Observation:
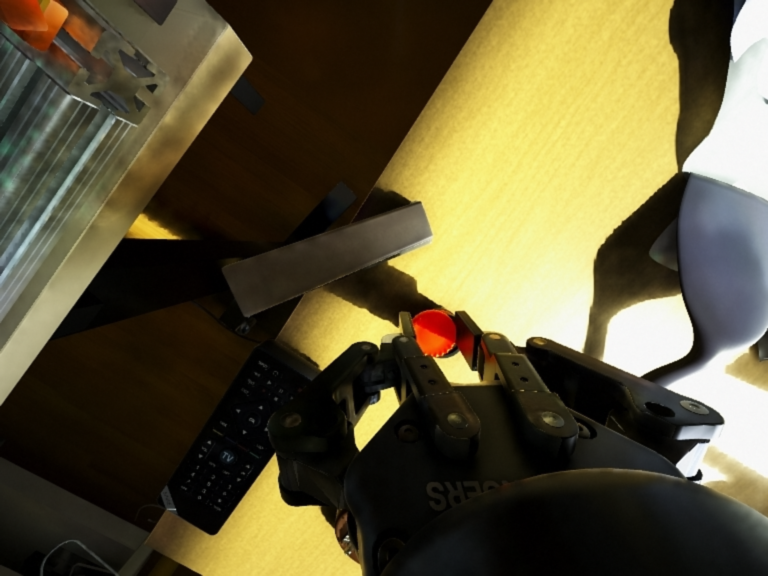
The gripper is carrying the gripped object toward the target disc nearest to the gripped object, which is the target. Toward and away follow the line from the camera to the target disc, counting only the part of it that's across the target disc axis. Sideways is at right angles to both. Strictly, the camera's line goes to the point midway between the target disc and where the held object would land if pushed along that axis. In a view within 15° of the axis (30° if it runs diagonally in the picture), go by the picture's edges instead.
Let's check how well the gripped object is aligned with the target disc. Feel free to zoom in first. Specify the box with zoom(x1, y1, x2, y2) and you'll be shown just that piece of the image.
zoom(390, 240, 520, 370)
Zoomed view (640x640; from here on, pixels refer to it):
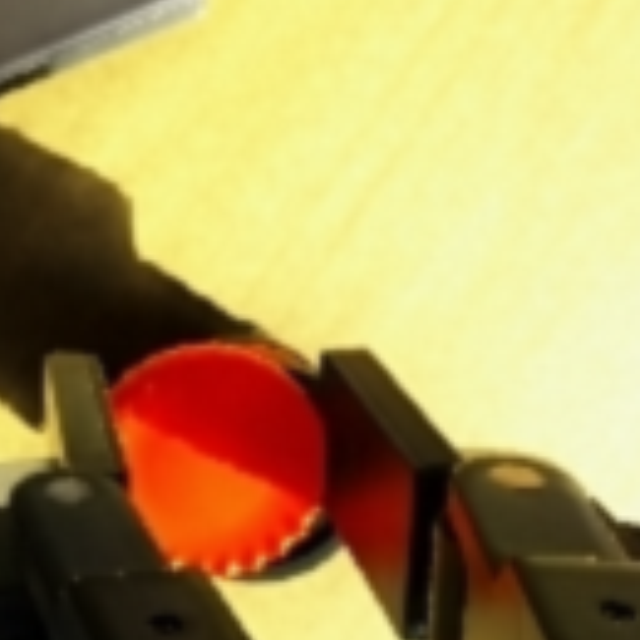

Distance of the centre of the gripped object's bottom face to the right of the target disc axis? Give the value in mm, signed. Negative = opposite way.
-5.6

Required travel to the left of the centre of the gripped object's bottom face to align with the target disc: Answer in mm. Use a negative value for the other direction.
-5.6

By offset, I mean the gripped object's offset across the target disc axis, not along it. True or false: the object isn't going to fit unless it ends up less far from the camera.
False

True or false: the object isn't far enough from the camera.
True
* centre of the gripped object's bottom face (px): (201,453)
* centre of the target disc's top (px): (260,477)
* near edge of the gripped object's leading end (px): (148,354)
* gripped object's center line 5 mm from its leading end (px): (208,467)
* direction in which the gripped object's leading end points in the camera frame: [-0.01, -0.21, 0.98]
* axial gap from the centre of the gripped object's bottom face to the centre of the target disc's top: 2.6 mm
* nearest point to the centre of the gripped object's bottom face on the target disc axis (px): (264,484)
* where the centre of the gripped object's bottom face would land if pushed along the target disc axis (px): (198,446)
